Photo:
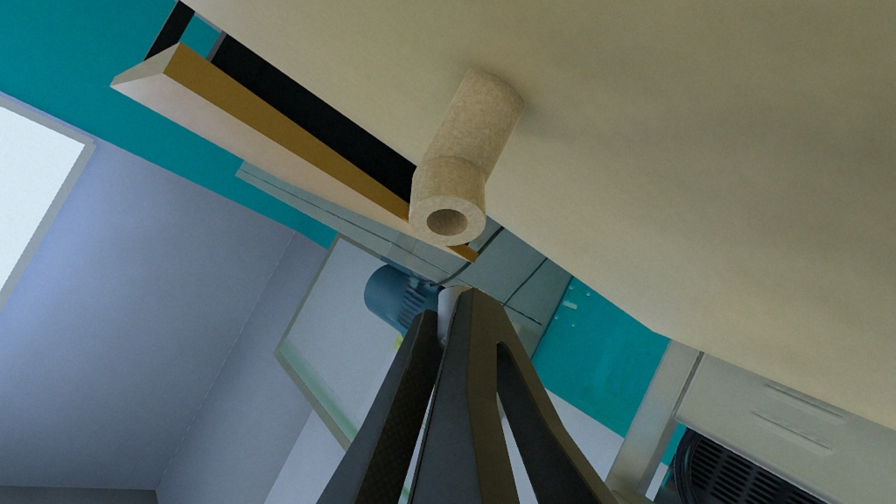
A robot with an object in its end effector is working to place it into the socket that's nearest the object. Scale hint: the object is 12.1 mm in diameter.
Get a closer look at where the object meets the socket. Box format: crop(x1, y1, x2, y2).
crop(390, 190, 570, 370)
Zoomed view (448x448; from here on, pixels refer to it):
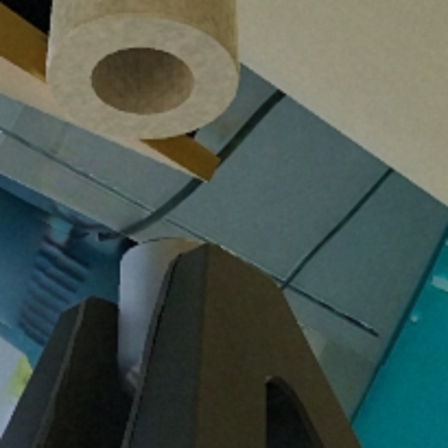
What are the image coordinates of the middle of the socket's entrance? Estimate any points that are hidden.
x=142, y=82
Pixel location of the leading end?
x=174, y=260
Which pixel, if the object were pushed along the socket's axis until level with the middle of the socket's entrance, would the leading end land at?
x=175, y=76
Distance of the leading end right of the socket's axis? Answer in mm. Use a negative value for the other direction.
4.1
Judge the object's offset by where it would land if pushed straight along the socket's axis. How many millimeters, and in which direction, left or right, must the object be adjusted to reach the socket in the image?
4.1 mm, left
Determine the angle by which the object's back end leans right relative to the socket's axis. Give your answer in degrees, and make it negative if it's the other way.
0
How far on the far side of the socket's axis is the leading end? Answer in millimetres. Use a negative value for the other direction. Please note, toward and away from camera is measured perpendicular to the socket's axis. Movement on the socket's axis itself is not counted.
-1.3
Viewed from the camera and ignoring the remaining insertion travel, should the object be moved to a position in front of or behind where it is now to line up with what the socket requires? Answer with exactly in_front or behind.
behind
